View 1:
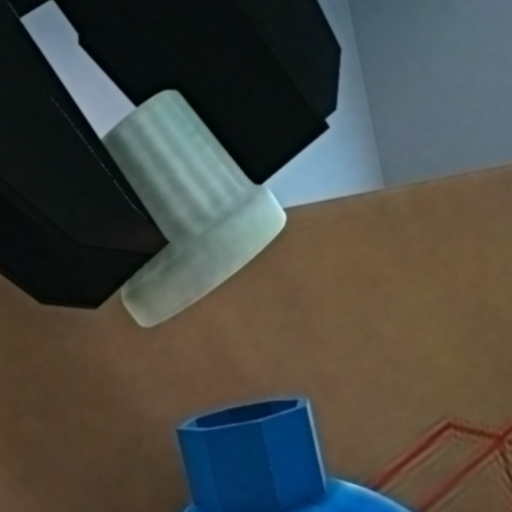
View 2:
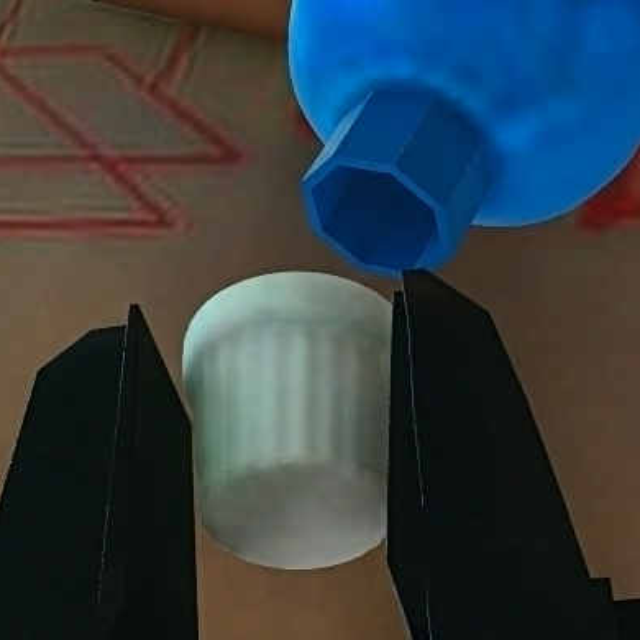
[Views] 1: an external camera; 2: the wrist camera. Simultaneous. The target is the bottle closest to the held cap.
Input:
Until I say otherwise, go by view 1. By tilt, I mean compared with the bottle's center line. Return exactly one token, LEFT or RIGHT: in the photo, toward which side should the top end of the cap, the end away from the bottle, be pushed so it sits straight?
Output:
RIGHT
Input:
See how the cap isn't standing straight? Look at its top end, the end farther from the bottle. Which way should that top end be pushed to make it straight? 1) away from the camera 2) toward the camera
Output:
1
